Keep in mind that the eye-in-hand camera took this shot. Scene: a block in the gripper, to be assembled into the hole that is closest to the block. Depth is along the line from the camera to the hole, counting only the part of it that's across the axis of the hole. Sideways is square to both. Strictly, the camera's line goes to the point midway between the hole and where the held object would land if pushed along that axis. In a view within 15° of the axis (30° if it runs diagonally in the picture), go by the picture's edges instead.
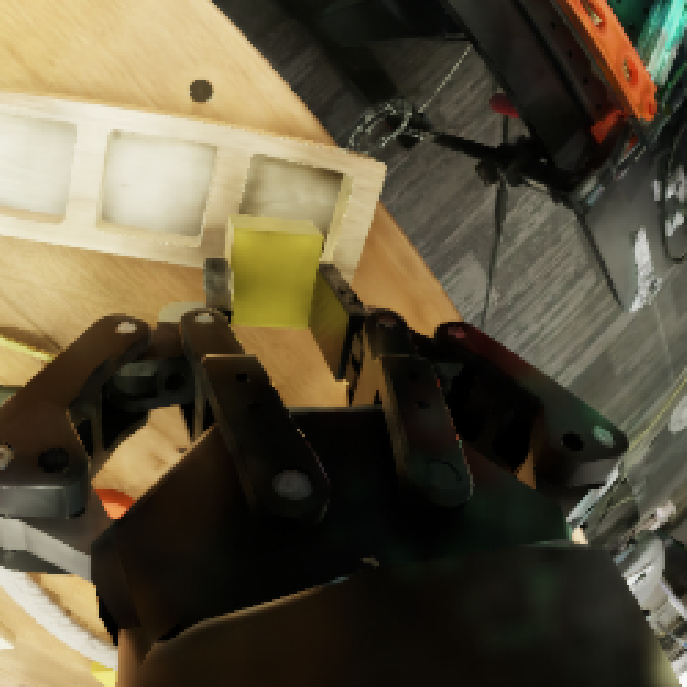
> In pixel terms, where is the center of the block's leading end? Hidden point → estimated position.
(264, 263)
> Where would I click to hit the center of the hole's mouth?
(292, 214)
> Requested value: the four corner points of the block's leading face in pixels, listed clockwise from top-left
(228, 213), (311, 220), (297, 308), (218, 304)
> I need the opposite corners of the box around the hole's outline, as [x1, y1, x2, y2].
[228, 151, 354, 271]
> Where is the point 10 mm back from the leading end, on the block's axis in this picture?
(269, 273)
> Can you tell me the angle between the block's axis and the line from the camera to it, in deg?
22
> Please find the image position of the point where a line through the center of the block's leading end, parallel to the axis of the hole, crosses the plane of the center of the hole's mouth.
(257, 245)
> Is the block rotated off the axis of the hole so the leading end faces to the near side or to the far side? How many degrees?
0 deg
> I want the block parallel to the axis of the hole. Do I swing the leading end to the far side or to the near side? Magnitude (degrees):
0 deg
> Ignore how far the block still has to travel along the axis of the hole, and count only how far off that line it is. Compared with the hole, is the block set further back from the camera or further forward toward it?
Further back
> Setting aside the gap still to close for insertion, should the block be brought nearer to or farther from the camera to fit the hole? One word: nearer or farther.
nearer
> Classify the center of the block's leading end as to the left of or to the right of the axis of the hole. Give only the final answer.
left
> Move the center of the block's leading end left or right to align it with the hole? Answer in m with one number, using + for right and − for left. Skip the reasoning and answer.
0.0171
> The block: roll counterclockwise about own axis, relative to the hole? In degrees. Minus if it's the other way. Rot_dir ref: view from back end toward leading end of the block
7
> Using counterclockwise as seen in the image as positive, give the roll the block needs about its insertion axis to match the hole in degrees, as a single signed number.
-7
